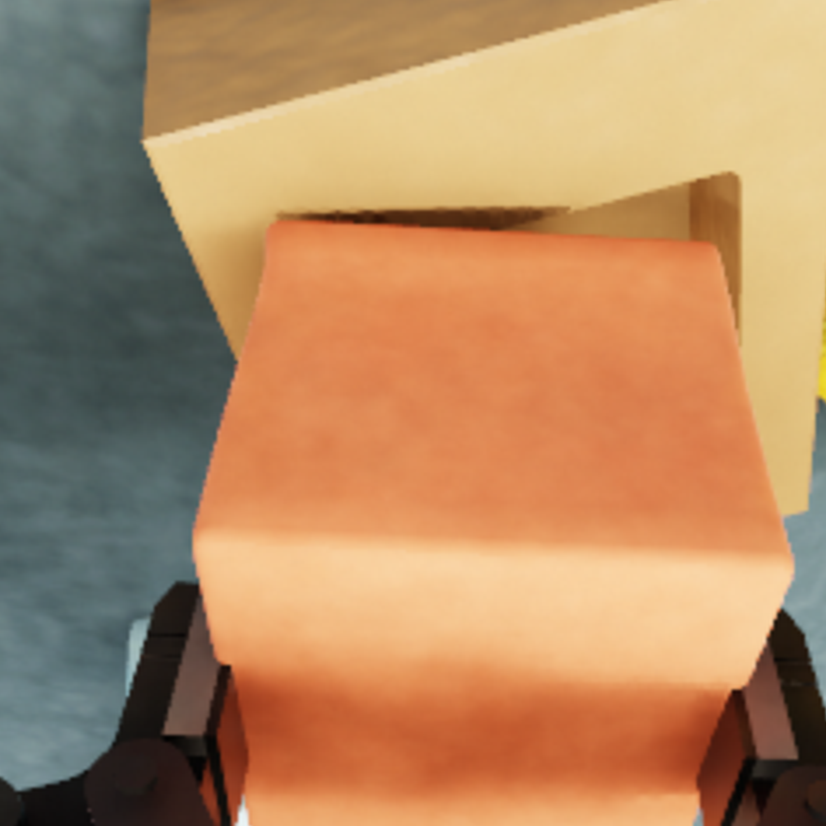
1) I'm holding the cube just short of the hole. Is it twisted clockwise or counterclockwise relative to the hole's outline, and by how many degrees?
Clockwise, 13 degrees.

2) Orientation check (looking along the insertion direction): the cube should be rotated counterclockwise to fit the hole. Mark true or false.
True

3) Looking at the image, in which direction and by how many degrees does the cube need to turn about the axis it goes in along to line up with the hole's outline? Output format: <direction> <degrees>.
counterclockwise 13

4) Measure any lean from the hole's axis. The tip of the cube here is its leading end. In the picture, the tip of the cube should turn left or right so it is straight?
left

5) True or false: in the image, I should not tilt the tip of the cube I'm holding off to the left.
False

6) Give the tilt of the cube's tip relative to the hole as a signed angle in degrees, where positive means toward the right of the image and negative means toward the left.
+9°

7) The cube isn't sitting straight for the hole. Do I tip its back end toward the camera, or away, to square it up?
Away

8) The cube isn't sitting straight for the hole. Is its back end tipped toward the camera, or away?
Toward

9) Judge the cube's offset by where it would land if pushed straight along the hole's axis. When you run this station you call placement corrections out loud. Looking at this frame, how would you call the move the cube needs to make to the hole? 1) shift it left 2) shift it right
2

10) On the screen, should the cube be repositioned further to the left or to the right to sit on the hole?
It should be repositioned further to the right.

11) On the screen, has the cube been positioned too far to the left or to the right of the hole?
It has been positioned too far to the left.

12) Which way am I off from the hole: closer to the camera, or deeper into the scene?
Closer to the camera.
